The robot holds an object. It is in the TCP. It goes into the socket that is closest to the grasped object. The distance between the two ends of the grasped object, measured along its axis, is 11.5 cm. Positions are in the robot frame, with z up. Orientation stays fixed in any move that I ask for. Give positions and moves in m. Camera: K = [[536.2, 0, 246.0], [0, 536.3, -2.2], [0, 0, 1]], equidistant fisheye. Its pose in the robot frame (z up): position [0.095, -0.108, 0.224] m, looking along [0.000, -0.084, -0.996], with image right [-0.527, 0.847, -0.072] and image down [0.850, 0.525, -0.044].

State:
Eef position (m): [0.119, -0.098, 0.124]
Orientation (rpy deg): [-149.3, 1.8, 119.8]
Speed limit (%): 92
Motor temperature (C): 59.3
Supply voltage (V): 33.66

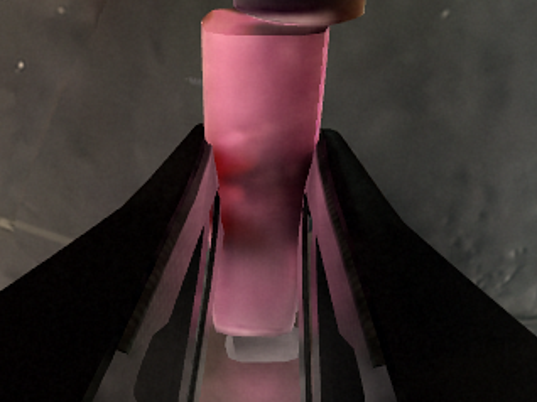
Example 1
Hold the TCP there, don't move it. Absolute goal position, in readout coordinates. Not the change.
[0.119, -0.098, 0.124]
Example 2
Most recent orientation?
[-149.3, 1.8, 119.8]
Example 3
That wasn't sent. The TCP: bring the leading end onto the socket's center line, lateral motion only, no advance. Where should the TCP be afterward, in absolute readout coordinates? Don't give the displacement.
[0.117, -0.097, 0.122]
